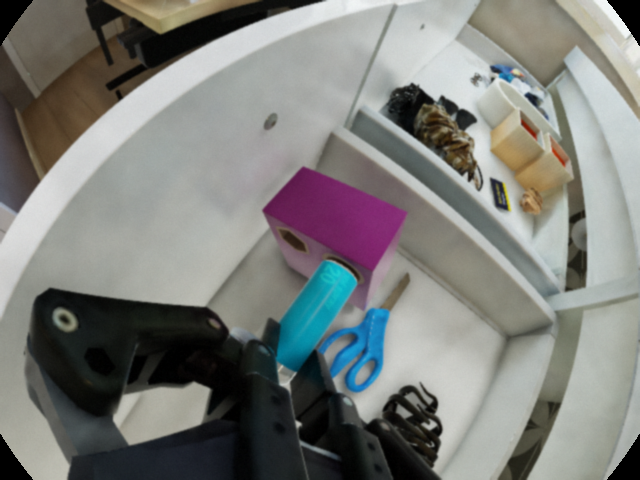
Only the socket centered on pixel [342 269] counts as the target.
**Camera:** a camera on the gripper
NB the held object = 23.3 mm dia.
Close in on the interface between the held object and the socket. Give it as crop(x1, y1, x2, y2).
crop(220, 170, 430, 380)
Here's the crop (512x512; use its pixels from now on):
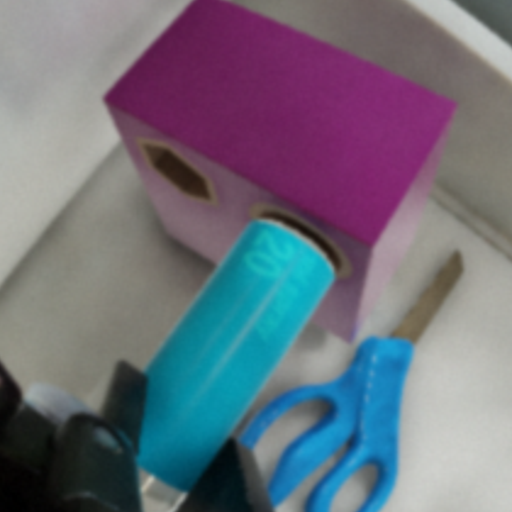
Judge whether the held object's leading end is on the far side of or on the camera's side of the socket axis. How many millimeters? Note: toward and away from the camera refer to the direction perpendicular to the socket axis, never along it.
15.7 mm to the camera's side
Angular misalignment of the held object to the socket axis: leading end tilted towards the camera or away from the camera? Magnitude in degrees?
1° towards
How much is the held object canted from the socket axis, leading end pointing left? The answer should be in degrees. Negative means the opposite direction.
0
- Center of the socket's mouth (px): (299, 242)
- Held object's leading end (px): (295, 245)
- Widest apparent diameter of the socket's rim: 98 px
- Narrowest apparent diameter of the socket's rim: 32 px
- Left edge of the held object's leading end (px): (255, 218)
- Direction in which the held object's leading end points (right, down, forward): [0.56, -0.75, 0.35]
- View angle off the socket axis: 71°
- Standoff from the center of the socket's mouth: 6.6 mm
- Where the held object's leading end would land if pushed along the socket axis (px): (310, 223)
